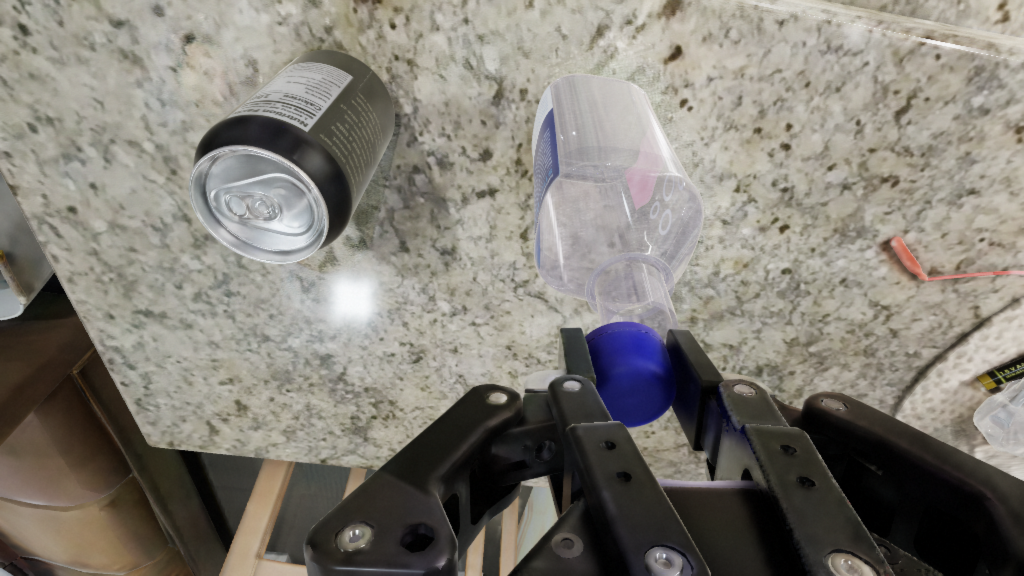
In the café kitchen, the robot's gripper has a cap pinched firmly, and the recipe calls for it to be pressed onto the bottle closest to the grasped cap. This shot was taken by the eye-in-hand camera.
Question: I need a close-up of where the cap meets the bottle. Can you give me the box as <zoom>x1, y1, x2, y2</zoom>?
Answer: <zoom>480, 250, 690, 460</zoom>
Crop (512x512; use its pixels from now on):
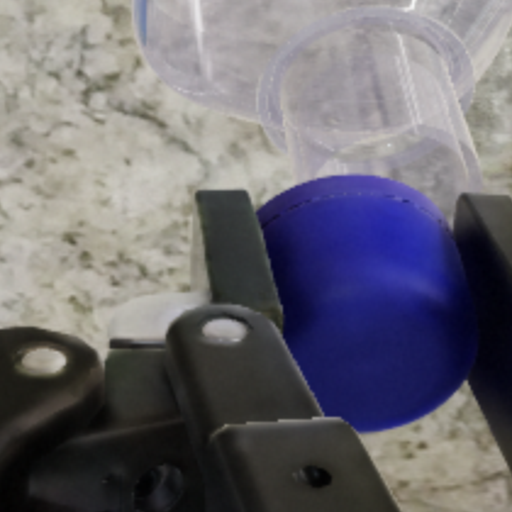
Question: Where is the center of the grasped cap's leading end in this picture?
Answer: [341, 259]
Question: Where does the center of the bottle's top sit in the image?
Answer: [388, 192]
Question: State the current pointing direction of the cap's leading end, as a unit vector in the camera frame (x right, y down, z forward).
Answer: [0.02, -0.56, 0.83]
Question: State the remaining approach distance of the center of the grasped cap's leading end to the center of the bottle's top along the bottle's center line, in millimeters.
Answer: 5.2 mm
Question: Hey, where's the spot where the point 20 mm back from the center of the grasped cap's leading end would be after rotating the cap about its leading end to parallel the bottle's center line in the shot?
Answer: [363, 376]
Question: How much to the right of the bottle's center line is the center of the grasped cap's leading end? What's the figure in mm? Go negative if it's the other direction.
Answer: -8.2
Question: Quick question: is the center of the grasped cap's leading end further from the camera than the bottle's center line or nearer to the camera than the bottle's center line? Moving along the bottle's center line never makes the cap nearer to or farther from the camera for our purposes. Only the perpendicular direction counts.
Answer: further
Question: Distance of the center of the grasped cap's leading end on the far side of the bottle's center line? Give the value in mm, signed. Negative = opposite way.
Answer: 5.9
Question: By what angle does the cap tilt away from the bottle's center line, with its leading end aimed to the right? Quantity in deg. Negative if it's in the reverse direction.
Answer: -2
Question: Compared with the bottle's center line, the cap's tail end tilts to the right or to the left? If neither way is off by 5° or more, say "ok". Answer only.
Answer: ok
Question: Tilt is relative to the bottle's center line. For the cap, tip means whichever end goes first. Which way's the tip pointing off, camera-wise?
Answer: Away from the camera.
